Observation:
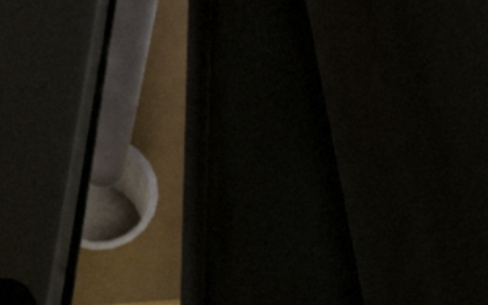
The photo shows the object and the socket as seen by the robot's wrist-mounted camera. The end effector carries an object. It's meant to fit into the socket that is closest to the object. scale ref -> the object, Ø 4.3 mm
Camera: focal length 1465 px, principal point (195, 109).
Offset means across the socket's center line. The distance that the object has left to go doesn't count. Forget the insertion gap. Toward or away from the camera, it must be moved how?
Toward the camera
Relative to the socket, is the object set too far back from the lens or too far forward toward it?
Too far back from the lens, 2.3 mm.
